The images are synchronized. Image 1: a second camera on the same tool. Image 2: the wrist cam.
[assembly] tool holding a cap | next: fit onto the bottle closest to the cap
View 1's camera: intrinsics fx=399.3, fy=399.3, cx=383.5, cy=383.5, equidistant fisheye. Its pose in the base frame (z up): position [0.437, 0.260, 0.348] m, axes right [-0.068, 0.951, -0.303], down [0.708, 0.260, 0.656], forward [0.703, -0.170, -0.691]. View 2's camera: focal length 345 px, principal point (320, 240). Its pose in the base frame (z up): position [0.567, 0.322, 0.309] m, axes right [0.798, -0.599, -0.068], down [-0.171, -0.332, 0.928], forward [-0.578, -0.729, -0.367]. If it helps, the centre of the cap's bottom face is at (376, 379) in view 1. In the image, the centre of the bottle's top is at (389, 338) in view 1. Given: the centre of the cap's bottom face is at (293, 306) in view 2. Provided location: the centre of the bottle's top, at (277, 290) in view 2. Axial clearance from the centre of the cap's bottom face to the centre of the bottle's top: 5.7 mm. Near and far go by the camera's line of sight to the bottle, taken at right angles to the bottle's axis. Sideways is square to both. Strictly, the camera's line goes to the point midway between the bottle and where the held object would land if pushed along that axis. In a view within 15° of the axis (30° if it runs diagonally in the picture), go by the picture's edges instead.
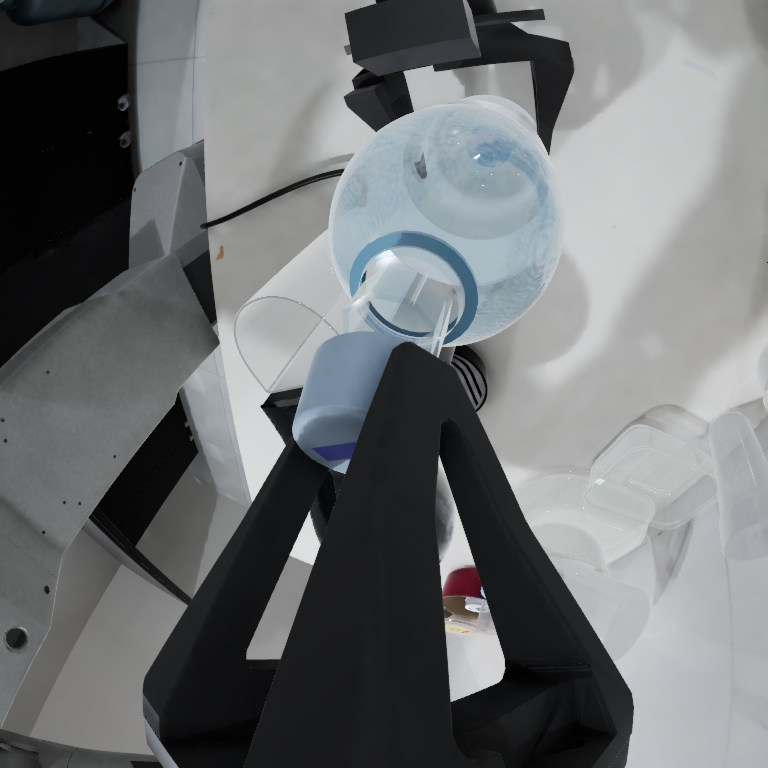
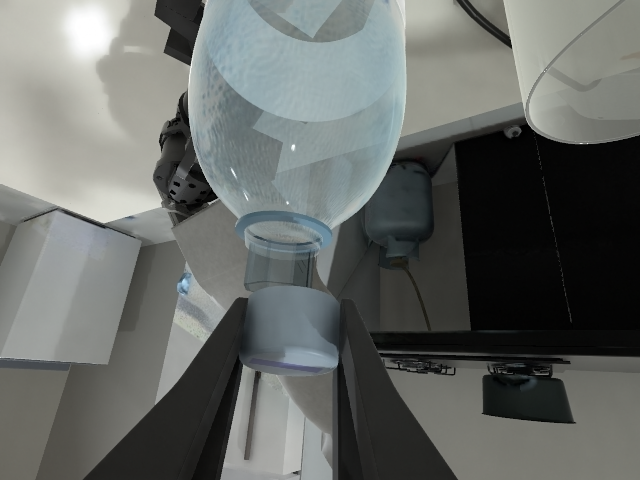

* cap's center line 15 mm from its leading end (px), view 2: (289, 356)
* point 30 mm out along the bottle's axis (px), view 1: (334, 446)

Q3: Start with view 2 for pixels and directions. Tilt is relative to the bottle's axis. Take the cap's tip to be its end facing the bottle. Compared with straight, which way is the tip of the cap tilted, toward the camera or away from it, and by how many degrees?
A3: Away from the camera, 13°

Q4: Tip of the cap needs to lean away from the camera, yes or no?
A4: No
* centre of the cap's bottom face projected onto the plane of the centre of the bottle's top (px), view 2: (295, 288)
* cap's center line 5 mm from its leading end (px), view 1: (372, 398)

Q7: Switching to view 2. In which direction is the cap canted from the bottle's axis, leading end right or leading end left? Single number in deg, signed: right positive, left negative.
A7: 0
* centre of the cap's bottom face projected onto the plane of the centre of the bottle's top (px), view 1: (384, 362)

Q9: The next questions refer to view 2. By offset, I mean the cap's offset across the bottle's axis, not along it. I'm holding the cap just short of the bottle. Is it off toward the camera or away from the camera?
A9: It's off toward the camera.
